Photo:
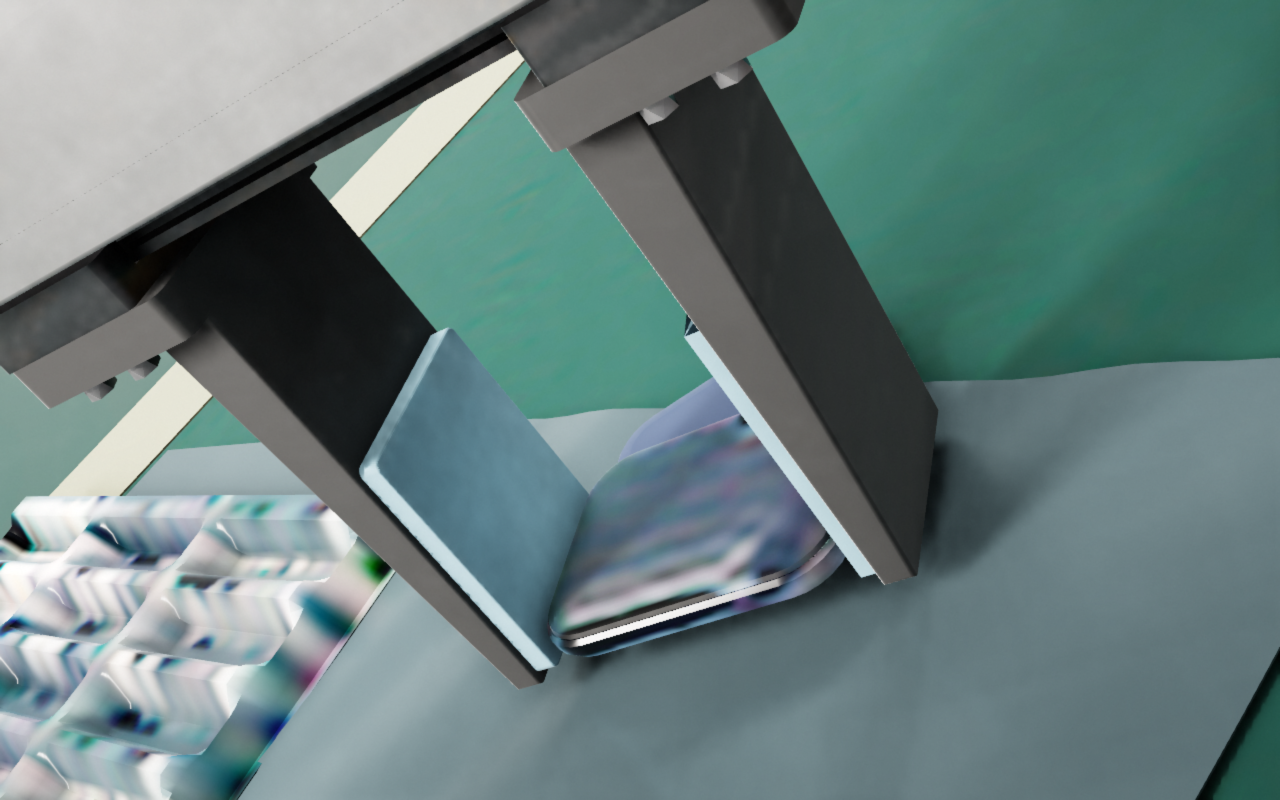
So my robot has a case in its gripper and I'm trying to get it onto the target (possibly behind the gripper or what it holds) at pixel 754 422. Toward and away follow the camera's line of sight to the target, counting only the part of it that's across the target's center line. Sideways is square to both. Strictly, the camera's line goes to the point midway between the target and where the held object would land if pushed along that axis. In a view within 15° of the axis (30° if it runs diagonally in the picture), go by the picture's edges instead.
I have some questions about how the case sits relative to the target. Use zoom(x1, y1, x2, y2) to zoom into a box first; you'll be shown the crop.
zoom(390, 50, 1140, 800)
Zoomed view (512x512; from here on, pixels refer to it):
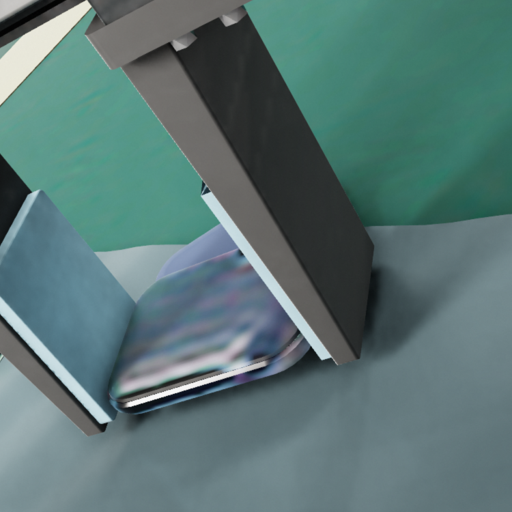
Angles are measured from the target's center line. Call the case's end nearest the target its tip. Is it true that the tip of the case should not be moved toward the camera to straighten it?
Yes
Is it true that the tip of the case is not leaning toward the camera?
No
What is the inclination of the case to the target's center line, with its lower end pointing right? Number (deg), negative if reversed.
-1
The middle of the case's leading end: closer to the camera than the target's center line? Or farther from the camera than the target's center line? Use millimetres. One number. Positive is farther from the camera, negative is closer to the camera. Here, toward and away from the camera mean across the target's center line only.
-18.5
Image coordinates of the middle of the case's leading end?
(227, 325)
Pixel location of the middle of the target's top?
(249, 254)
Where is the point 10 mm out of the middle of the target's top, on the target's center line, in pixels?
(223, 221)
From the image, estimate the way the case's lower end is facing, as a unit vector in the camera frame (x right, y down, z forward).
[0.56, 0.70, 0.45]
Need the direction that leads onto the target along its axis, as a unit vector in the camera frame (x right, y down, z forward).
[0.56, 0.68, 0.48]
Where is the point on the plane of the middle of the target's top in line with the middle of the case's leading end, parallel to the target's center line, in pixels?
(233, 332)
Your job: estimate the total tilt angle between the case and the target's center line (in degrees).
2
